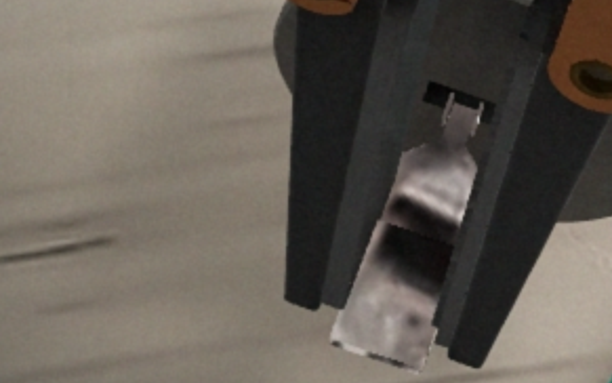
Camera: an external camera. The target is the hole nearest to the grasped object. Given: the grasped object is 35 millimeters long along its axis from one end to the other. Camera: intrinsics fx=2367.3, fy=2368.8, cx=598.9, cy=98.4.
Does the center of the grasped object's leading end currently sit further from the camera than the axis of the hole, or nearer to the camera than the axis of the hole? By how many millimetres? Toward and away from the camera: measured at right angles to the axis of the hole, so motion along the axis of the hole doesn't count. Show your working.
Leading end at (466, 102), hole at (472, 106)
Gap along the axis ≈ 1.9 mm
Pushed straight in, it lands at (471, 90)
Its miss has a component of 15.4 px nearer to the camera
Scale that way ≈ 3.95 px/mm
Offset = 15.4 / 3.95 = 3.9 mm
Answer: nearer, 3.9 mm
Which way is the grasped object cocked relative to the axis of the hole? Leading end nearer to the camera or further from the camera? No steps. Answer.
nearer
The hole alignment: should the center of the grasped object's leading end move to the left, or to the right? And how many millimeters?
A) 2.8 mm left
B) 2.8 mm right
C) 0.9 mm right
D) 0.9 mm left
C
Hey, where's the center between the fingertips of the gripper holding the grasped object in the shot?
(411, 254)
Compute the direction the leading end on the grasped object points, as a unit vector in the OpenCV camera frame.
[0.30, -0.90, 0.31]
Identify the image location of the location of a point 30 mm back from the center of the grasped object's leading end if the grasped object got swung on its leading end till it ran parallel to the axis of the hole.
(391, 300)
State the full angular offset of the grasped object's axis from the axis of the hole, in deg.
14°
